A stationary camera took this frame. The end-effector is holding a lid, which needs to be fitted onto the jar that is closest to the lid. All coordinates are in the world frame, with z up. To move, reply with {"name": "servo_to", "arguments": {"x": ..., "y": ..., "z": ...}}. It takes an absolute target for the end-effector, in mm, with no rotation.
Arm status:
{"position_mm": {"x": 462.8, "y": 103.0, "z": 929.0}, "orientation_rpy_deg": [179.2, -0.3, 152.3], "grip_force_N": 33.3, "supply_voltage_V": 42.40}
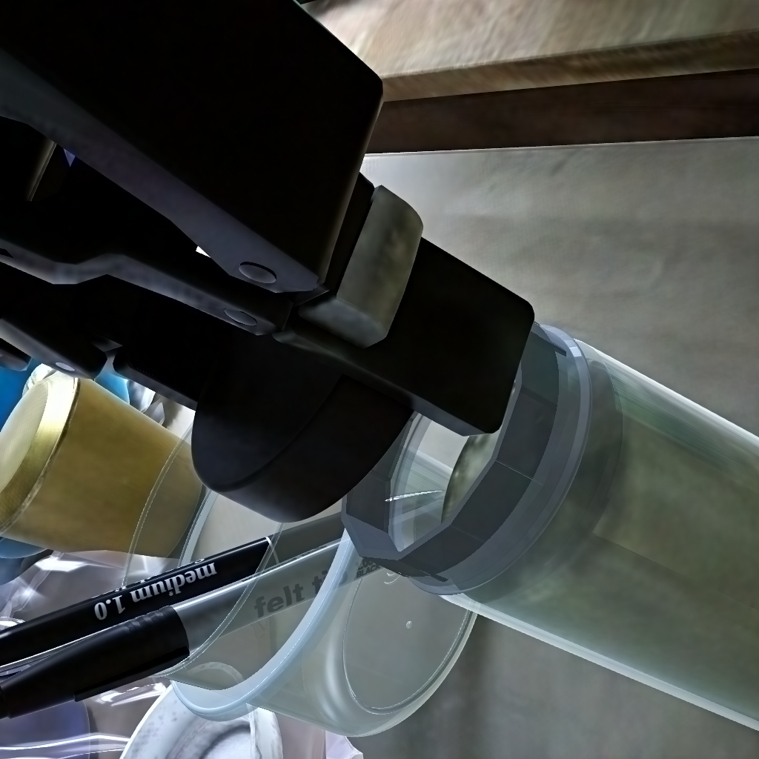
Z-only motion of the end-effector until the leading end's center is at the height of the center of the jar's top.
{"name": "servo_to", "arguments": {"x": 462.8, "y": 103.0, "z": 917.6}}
